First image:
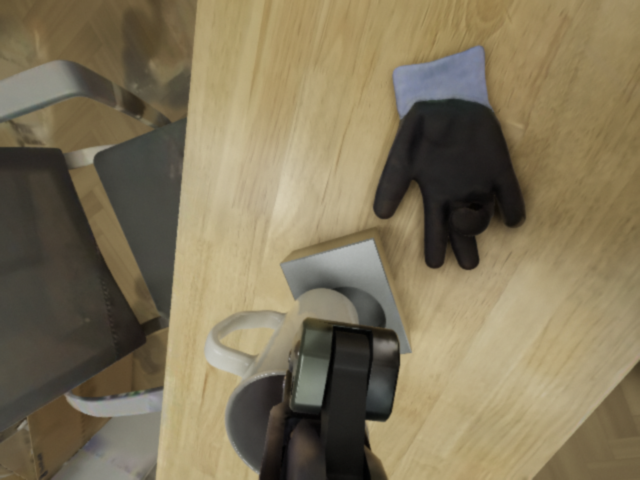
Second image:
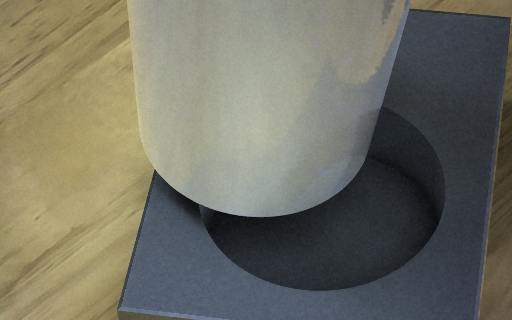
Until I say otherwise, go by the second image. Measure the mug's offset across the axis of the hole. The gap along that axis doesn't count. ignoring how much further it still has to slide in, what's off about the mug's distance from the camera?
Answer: it's too far

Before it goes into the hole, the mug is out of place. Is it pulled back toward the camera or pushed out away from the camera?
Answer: Pushed out

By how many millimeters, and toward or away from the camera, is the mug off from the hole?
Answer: 15.5 mm away from the camera.

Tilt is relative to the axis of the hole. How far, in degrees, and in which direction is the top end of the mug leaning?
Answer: 7° to the right

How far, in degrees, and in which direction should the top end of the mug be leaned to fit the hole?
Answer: 7° to the left

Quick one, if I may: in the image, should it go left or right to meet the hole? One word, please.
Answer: right

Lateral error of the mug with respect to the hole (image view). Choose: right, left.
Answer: Left
